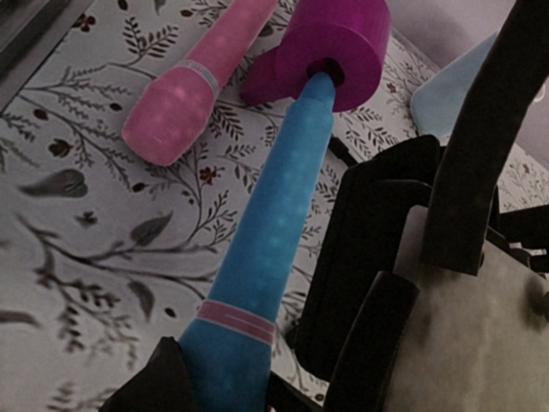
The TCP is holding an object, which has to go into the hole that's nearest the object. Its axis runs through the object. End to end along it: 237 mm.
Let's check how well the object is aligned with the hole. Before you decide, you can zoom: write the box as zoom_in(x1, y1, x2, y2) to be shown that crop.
zoom_in(250, 40, 380, 170)
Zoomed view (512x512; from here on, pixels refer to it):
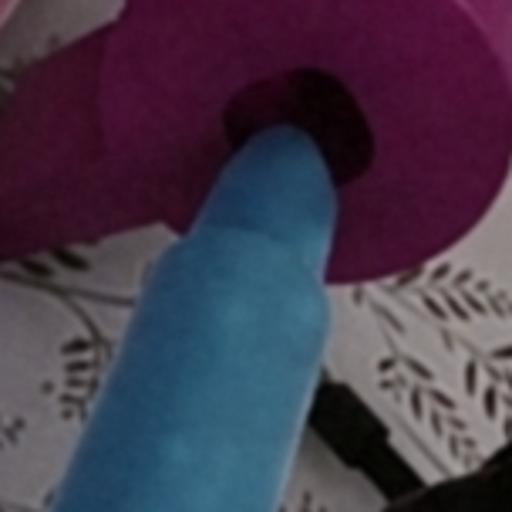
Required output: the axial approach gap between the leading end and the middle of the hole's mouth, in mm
4.5
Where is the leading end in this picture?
(288, 165)
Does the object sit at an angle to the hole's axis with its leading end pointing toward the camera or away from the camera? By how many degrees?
4 degrees away
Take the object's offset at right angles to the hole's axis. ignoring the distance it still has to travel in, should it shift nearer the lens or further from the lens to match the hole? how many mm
nearer the lens, 2.9 mm
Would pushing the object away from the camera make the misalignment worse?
Yes
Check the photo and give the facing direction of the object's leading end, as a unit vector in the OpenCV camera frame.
[0.31, -0.84, 0.45]
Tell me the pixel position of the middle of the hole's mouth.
(297, 136)
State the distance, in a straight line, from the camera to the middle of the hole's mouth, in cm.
23.7 cm
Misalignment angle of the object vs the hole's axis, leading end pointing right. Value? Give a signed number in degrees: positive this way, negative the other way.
2
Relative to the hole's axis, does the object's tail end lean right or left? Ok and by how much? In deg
2 degrees left
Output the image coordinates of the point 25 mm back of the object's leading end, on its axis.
(254, 260)
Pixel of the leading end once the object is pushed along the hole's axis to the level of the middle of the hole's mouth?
(293, 148)
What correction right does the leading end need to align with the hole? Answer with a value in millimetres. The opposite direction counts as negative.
0.0
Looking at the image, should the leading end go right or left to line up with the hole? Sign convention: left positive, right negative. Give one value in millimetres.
0.0
